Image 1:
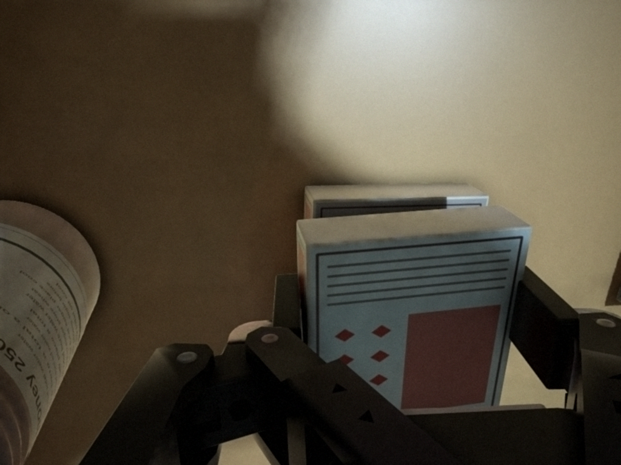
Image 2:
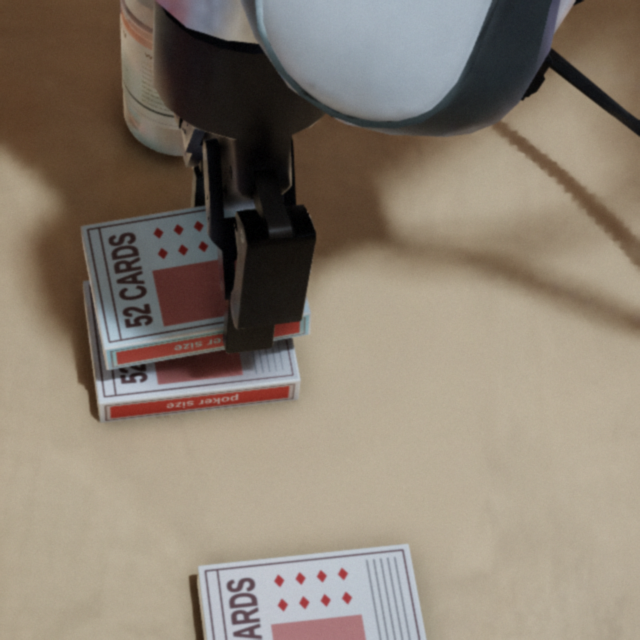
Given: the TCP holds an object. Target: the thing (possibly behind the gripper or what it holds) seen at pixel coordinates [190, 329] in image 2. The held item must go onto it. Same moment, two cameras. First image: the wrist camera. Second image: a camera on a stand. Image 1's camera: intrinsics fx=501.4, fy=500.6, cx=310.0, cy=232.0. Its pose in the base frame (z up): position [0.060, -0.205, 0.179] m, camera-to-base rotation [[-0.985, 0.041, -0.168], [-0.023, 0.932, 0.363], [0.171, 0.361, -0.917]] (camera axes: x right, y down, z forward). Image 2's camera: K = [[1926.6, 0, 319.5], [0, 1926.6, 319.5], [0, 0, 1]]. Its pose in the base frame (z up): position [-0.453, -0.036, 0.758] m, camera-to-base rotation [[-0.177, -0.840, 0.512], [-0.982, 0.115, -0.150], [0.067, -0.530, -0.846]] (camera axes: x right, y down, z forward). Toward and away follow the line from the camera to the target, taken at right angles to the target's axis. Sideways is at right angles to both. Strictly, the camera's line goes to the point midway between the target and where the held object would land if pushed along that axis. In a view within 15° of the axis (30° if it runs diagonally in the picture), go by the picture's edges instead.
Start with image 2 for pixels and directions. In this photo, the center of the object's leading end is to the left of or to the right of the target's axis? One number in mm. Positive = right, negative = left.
1.9

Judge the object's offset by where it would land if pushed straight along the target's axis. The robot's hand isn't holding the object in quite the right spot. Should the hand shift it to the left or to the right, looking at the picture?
It should shift it to the left.

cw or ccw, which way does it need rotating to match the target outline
cw

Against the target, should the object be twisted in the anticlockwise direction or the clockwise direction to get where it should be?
clockwise

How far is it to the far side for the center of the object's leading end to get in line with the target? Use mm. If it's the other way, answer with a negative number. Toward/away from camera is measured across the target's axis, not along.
-7.4

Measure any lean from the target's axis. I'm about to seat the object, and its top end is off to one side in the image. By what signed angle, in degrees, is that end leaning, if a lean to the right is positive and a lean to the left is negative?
-2.4°
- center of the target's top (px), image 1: (393, 310)
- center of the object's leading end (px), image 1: (393, 333)
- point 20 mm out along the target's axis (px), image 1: (411, 339)
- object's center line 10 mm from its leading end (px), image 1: (403, 351)
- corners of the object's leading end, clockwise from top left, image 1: (295, 219), (501, 203), (467, 421), (301, 444)
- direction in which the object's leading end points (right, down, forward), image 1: [-0.17, -0.40, 0.90]
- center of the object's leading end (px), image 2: (195, 291)
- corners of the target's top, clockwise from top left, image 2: (81, 279), (278, 258), (301, 380), (97, 404)
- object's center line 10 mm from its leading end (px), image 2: (194, 278)
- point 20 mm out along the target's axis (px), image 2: (190, 305)
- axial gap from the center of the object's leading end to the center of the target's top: 20.5 mm
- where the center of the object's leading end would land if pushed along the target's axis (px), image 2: (195, 315)
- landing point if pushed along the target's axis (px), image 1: (375, 304)

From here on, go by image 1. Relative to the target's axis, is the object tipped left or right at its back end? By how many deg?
1.4° left

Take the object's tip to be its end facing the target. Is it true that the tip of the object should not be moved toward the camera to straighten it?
Yes

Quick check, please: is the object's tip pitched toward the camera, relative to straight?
Yes
